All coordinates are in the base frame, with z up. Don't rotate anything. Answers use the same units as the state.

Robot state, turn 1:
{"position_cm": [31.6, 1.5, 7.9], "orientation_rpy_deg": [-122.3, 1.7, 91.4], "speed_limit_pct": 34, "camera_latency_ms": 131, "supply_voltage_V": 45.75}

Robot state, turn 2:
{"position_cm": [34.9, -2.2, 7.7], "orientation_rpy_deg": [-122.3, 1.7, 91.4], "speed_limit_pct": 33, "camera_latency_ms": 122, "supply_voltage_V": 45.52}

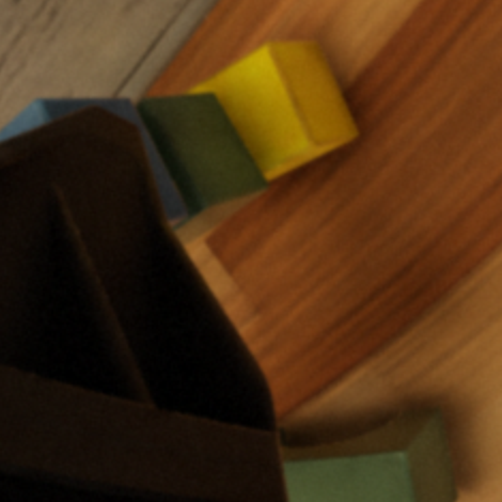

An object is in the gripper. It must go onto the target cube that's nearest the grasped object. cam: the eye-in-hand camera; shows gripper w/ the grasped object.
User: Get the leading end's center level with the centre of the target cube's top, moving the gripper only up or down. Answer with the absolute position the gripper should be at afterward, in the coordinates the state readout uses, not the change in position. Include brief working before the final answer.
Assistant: Now at [34.9, -2.2, 7.7]
Move by [0.0, 0.0, -0.8]
x: 34.9 + 0.0 = 34.9
y: -2.2 + 0.0 = -2.2
z: 7.7 - 0.8 = 6.9
Final answer: [34.9, -2.2, 6.9]
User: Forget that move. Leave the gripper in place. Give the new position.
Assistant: [34.9, -2.2, 7.7]
